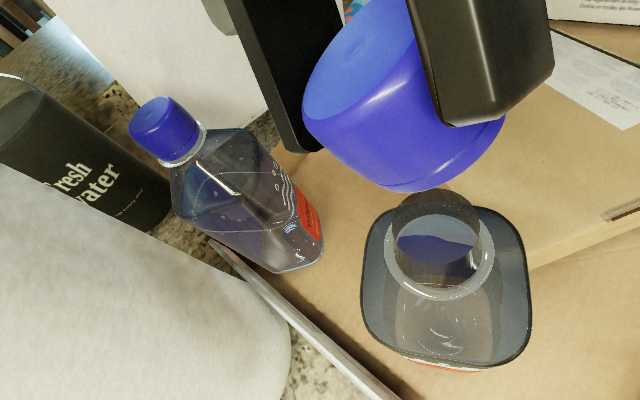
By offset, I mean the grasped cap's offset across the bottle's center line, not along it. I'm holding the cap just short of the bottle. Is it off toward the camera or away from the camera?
It's off away from the camera.
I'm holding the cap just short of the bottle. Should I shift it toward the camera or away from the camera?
I should shift it toward the camera.
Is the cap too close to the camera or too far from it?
Too far
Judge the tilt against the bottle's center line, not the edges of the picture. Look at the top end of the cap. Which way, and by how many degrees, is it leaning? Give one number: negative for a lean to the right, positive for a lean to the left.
+27°
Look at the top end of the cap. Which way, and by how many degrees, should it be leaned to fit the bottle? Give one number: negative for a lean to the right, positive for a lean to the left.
-27°
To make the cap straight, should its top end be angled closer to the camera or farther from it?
It should be angled closer to the camera.
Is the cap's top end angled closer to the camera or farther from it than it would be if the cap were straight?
It's angled farther from the camera.
